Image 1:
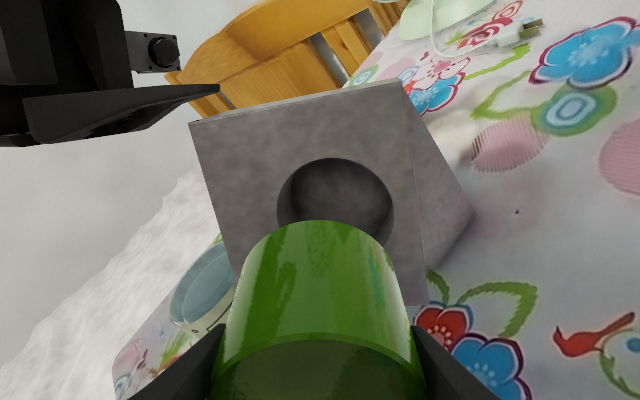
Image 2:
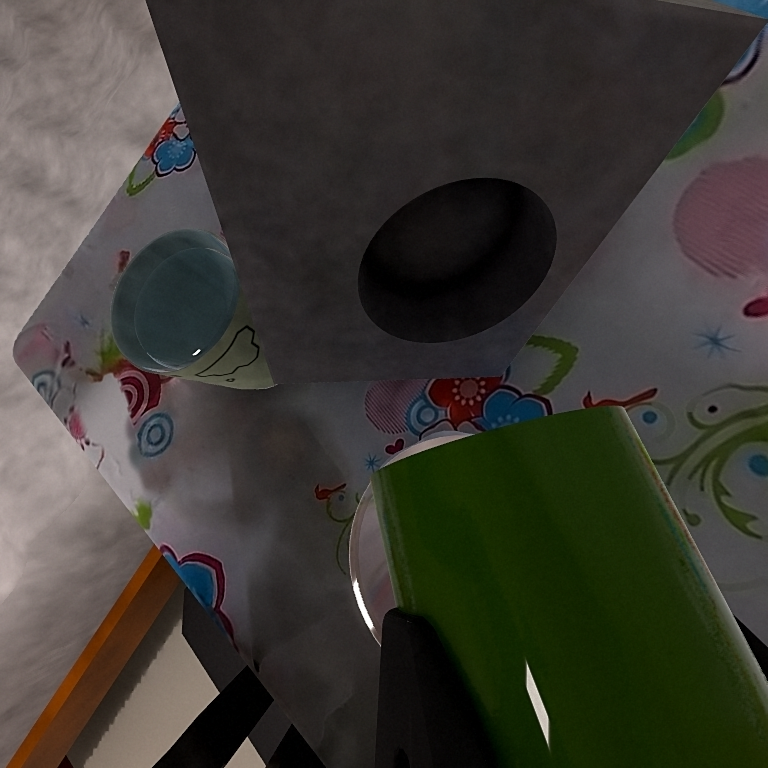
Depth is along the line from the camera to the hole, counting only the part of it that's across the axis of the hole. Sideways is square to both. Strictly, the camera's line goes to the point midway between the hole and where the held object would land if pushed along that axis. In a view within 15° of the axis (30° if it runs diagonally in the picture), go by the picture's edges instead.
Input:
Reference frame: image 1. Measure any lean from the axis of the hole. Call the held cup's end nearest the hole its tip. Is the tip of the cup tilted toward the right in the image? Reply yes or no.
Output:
no
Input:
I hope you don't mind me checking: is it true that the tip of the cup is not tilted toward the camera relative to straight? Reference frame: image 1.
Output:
No
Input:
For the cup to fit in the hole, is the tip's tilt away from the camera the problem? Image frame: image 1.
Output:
No
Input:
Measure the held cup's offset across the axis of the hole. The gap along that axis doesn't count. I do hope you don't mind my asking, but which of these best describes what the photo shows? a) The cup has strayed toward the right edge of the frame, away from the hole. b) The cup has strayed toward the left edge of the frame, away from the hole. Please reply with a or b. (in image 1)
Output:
a
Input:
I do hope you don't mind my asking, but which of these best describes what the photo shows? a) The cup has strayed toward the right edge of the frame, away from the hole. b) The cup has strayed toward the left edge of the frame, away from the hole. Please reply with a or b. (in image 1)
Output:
a
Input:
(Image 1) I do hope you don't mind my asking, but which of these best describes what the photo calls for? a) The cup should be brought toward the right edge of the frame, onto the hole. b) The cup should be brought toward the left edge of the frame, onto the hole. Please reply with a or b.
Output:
b
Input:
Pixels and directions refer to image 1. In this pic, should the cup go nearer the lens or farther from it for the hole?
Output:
Nearer
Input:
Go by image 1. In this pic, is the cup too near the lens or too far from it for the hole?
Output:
Too far
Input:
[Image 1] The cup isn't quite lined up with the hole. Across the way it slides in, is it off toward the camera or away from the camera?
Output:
away
